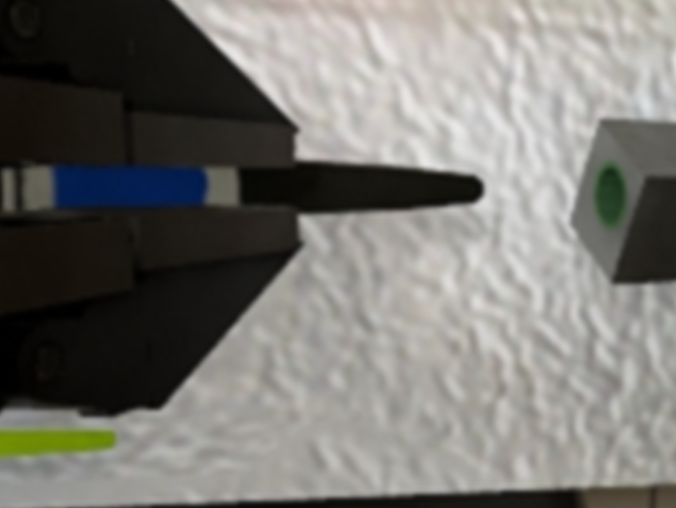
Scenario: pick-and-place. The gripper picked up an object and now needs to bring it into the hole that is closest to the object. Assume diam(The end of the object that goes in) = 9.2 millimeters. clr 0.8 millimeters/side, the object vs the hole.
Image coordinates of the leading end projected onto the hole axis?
[489, 195]

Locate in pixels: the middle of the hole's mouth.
[610, 195]

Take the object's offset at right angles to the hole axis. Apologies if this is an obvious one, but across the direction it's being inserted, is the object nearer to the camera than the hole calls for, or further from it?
further

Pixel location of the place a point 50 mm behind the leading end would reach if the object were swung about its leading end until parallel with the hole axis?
[169, 187]

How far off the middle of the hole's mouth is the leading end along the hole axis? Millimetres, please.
24.3 mm

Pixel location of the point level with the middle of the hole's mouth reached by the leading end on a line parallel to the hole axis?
[599, 189]

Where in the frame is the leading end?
[480, 189]

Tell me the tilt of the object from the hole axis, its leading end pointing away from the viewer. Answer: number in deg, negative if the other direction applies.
4.4

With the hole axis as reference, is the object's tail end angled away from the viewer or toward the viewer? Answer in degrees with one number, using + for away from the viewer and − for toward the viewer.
-4.4
